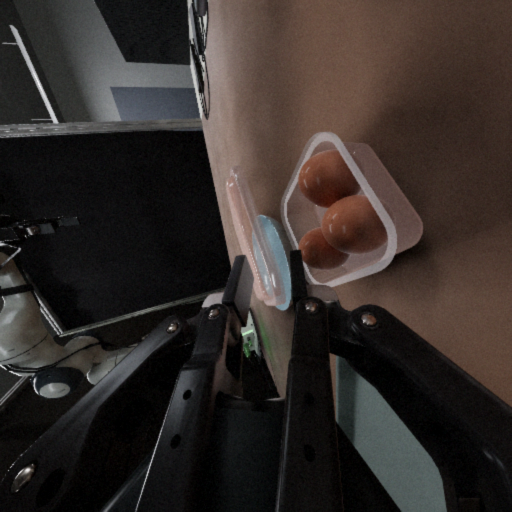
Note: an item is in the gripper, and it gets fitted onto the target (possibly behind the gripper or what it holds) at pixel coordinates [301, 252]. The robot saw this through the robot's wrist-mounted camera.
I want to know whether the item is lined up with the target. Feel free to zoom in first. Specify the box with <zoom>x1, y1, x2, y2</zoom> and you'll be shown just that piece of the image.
<zoom>150, 110, 370, 330</zoom>
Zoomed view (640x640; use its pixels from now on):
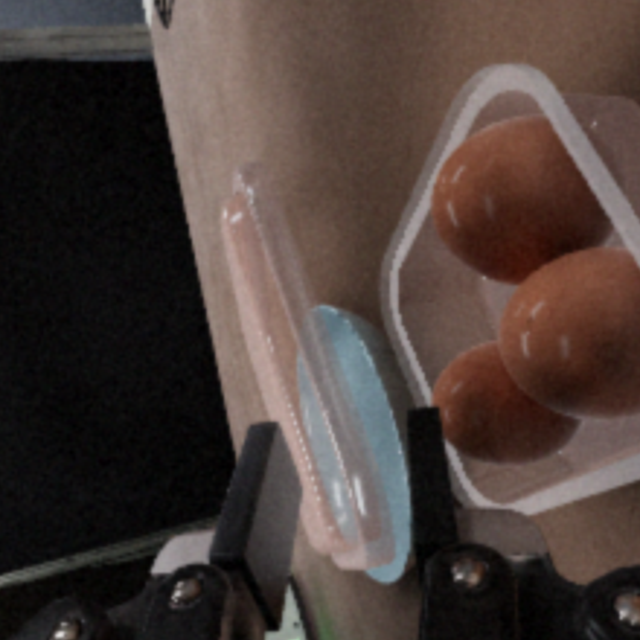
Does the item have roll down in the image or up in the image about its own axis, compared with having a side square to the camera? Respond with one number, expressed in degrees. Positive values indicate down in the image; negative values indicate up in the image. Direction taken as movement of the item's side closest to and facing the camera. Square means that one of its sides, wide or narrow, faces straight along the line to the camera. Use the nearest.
-18
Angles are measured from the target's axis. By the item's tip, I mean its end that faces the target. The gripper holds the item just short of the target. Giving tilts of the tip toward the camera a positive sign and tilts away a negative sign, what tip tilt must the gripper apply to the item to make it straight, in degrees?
-8°
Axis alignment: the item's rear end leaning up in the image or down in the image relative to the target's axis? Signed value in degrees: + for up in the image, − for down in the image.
-4
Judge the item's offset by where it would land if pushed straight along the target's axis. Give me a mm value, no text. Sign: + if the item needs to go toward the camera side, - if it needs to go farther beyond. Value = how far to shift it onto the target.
8.3
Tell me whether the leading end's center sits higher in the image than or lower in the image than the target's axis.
higher
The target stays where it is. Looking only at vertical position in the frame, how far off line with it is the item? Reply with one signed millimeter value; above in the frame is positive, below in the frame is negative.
+14.8 mm
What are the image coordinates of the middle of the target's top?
x=439, y=413
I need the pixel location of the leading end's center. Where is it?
x=311, y=393
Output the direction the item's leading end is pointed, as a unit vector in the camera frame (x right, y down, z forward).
[0.95, -0.29, 0.11]
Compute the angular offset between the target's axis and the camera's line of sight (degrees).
61 deg
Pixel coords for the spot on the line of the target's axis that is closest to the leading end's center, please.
x=330, y=440
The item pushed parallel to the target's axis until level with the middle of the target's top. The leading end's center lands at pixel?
x=416, y=369
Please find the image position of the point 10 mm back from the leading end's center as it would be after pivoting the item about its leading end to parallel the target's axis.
x=279, y=400
